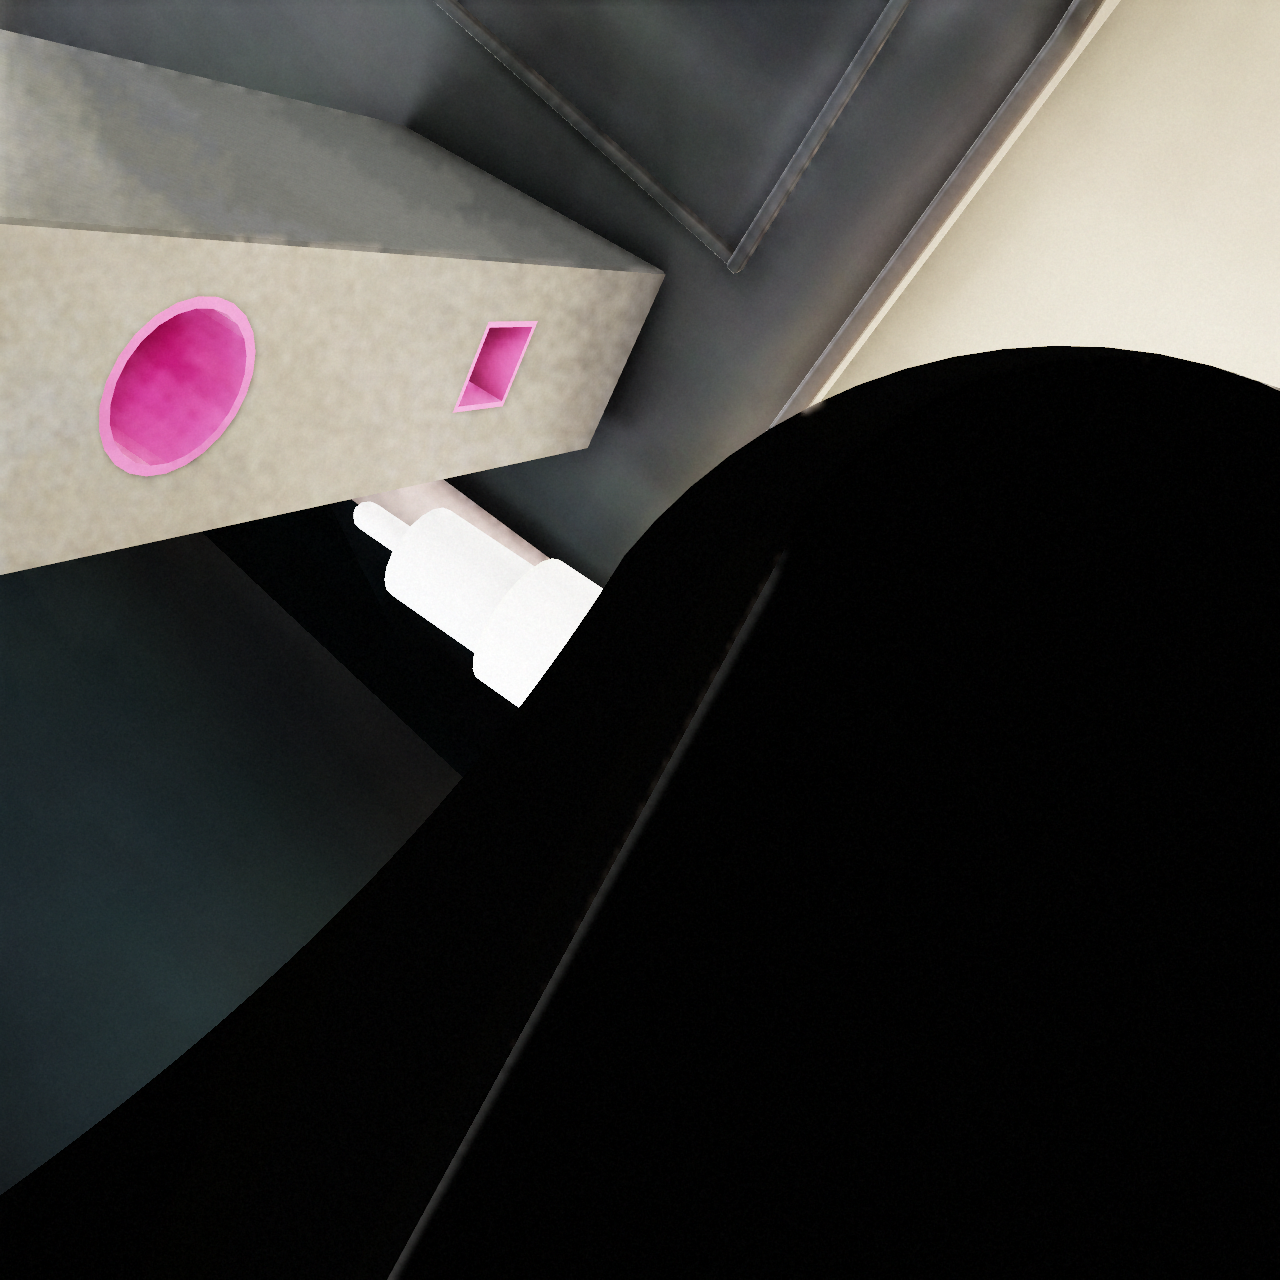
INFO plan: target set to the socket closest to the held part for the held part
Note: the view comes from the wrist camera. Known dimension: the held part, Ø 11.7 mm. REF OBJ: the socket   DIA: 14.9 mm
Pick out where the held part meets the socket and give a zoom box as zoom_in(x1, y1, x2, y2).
zoom_in(30, 200, 650, 820)
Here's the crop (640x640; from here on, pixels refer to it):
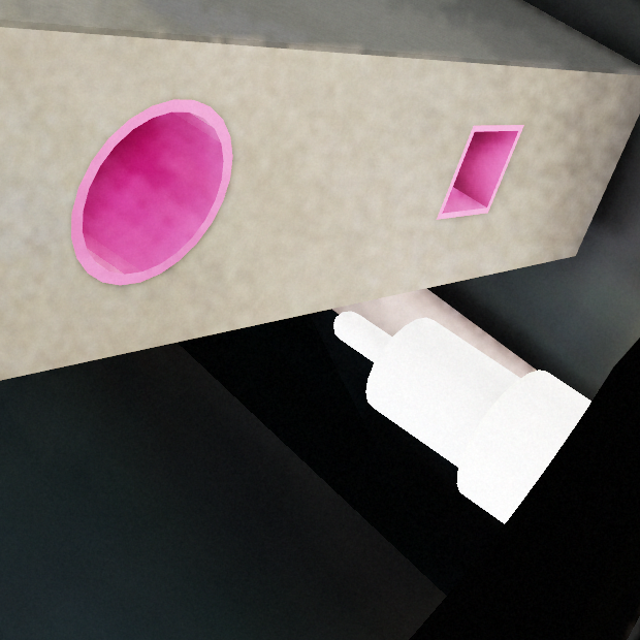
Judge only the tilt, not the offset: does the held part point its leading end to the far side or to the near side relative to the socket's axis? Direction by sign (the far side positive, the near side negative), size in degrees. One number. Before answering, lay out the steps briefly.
If it were straight, the held part would be seen about 62° from end-on
It's seen about 61° from end-on
Its rear end leans 62 - 61 = 1° to the near side, so its leading end points to the far side
Final answer: +1
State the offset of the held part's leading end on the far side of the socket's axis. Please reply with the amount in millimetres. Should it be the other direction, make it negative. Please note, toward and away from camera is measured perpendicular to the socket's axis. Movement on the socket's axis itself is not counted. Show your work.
Leading end at [337, 319], socket at [156, 194]
Gap along the axis ≈ 17.7 mm
Pushed straight in, it lands at [181, 215]
Its miss has a component of 32.9 px to the far side
Scale that way ≈ 7.5 px/mm
Offset = 32.9 / 7.5 = 4.4 mm
Final answer: +4.4
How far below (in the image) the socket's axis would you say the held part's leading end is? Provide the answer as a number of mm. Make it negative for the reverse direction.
+0.3
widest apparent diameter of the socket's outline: 181 px
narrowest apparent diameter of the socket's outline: 117 px
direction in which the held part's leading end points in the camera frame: [-0.80, -0.53, 0.26]
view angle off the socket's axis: 53 degrees
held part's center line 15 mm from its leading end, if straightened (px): [479, 413]
